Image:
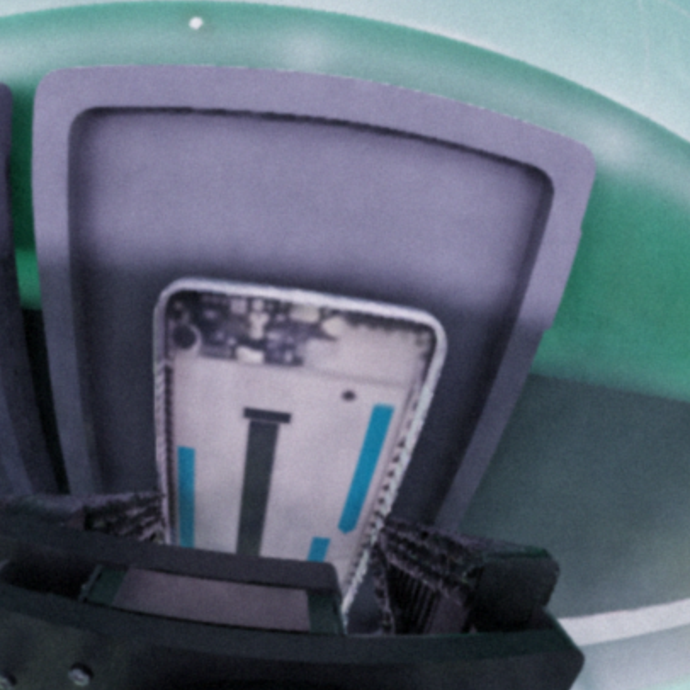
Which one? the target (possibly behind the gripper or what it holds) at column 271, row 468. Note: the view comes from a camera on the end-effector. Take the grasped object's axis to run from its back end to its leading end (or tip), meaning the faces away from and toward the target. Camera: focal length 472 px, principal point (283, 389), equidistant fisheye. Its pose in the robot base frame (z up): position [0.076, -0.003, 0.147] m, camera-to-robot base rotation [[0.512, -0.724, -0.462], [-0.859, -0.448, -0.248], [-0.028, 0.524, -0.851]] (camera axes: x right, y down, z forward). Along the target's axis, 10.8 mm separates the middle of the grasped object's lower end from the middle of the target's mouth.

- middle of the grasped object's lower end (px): (271, 515)
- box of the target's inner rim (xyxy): [64, 104, 560, 635]
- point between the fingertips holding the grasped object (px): (270, 522)
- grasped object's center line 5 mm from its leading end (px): (270, 525)
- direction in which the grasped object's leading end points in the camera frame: [0.04, -0.53, 0.85]
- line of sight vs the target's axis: 41 deg
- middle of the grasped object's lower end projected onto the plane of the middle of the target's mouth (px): (272, 493)
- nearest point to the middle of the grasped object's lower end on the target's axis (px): (270, 489)
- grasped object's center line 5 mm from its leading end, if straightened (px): (270, 525)
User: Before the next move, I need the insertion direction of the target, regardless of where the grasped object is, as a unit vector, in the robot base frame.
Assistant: [0.00, 0.00, -1.00]
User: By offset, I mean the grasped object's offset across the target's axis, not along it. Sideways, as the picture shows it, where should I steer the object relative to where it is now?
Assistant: Further left
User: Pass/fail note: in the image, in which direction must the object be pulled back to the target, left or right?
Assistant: Left
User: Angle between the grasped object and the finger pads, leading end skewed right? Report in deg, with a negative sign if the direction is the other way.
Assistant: +1
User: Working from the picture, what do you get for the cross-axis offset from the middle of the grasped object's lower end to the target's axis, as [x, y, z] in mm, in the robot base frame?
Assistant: [10.7, 6.5, 0.0]
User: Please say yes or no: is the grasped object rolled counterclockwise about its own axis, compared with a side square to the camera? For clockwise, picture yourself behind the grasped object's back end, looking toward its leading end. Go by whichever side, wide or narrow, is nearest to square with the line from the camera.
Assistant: no
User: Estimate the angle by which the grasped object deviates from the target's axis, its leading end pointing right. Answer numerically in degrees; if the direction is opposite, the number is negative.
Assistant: +1
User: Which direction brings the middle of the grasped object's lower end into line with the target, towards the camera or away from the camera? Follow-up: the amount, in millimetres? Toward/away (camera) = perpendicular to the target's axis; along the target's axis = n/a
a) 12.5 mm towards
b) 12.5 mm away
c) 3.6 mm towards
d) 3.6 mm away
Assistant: a
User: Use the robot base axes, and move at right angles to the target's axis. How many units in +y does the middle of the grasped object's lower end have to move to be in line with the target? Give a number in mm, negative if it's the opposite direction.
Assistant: +6.5
